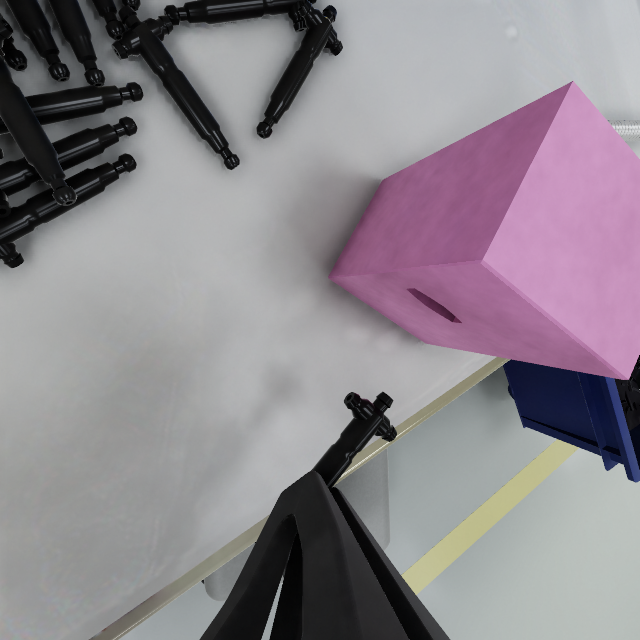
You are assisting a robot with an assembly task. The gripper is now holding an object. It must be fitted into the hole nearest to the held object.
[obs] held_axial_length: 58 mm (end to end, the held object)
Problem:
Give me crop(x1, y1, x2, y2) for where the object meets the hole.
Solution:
crop(260, 230, 560, 530)
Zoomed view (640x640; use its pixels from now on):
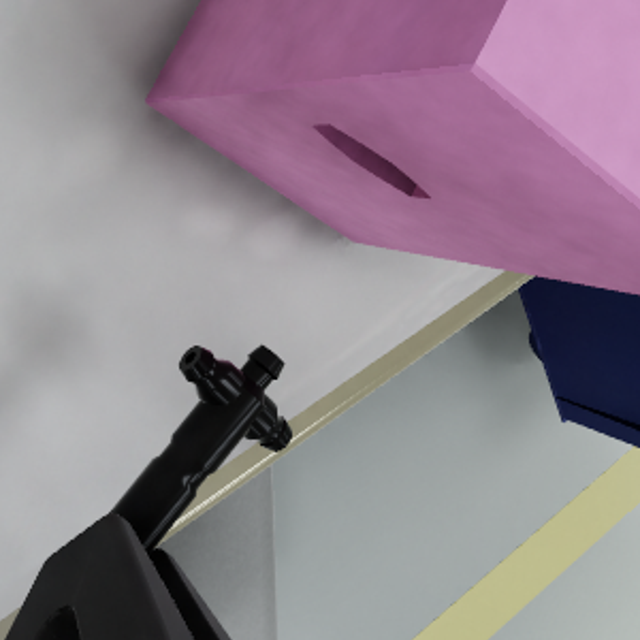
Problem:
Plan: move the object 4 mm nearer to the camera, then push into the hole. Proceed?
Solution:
Not yet. Swing the object's rear end 11° to the right and 3° further from the camera, pivoting on its leading end. Then make that move, and slide it straight in.
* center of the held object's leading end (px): (273, 354)
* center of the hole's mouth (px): (372, 162)
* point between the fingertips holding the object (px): (108, 555)
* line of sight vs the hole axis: 73°
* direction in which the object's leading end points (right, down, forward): [0.65, -0.75, 0.14]
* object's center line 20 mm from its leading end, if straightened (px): (211, 473)
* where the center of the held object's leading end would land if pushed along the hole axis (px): (368, 168)
